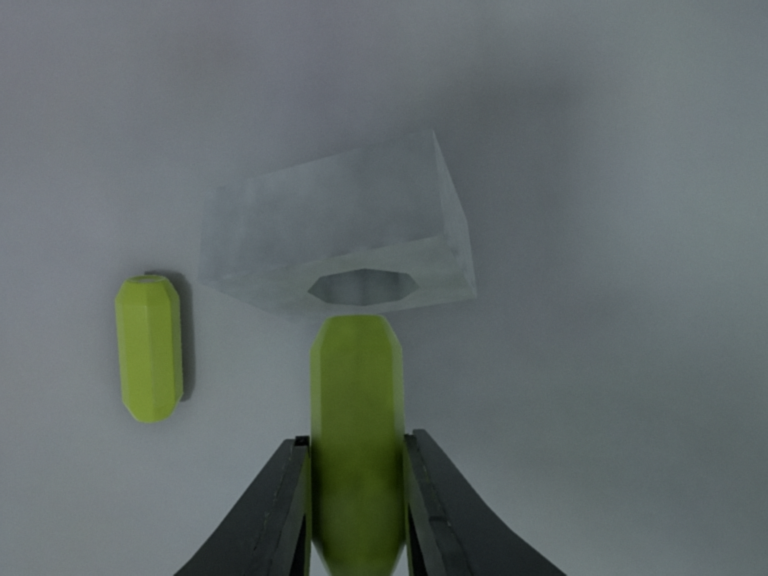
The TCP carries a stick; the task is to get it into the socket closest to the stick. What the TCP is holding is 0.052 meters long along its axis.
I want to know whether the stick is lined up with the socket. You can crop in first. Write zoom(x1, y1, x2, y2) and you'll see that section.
zoom(40, 116, 500, 576)
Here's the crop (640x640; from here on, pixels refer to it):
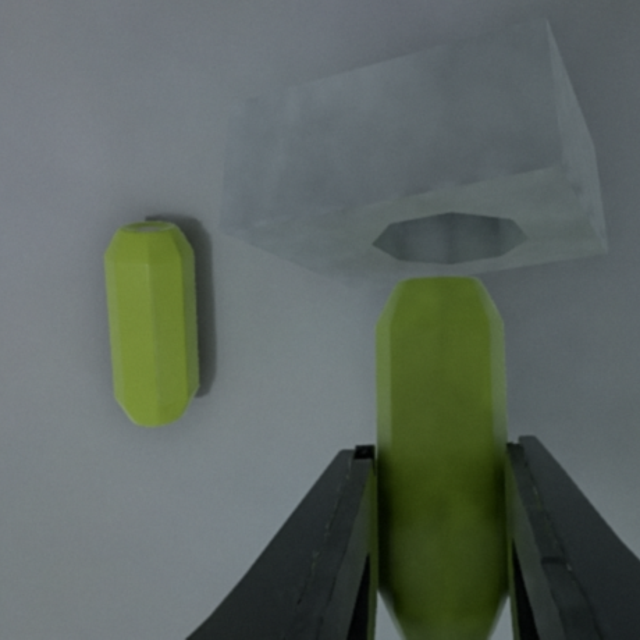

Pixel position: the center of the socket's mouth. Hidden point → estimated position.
(451, 241)

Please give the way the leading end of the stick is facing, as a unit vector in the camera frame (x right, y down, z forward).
[-0.03, -0.99, 0.14]

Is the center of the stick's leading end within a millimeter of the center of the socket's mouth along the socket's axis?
no

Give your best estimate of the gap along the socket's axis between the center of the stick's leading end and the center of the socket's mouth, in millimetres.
5.7

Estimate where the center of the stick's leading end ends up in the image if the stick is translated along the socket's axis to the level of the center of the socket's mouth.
(437, 245)

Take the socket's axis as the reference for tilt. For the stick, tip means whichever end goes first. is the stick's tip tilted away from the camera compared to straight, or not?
no

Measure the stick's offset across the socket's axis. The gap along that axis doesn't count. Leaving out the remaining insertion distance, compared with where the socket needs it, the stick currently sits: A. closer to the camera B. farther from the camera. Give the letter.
B

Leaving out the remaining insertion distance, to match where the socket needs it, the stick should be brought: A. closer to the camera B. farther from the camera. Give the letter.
A

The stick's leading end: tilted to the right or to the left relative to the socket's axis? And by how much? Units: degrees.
0.9 degrees right

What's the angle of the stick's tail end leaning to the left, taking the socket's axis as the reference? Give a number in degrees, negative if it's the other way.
+0.9

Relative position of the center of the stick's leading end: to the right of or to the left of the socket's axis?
left

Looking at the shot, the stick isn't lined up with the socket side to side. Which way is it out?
Left
